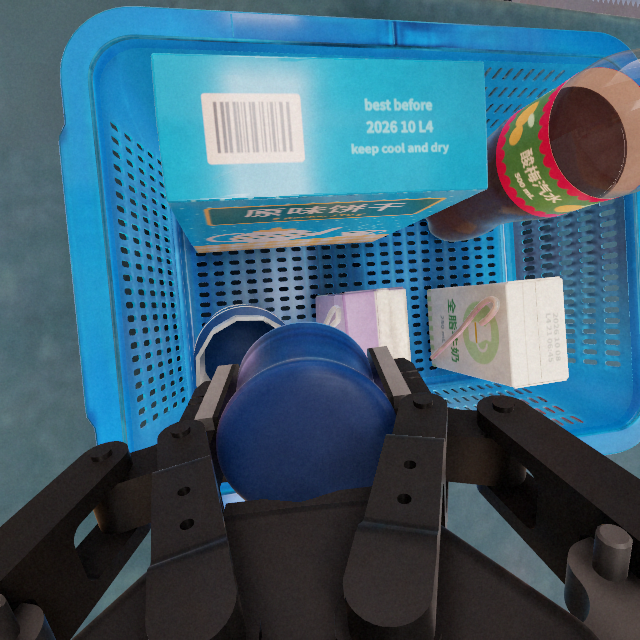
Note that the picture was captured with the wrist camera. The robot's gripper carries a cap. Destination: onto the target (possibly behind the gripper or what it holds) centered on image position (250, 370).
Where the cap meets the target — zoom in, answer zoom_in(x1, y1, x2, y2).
zoom_in(120, 230, 440, 550)
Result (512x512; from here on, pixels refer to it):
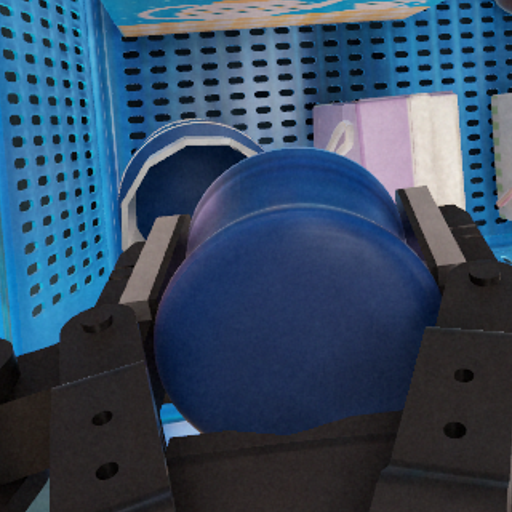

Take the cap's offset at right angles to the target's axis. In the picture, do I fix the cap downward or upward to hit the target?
Fix it upward in the picture.

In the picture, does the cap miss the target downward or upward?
It misses downward in the picture.

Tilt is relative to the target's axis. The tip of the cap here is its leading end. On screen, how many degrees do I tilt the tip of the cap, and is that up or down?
17.1°, down

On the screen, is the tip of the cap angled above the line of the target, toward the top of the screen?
Yes

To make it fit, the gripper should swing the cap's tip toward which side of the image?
Left

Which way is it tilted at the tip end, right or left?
right

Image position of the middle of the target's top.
(209, 224)

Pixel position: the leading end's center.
(296, 248)

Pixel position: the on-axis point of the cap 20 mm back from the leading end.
(299, 297)

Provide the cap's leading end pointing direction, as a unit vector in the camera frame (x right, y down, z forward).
[-0.06, -0.32, 0.95]

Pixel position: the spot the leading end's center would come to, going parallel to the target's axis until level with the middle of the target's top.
(285, 237)

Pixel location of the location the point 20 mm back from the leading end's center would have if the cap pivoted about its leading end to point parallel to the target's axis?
(315, 267)

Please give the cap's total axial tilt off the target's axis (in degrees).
18.9
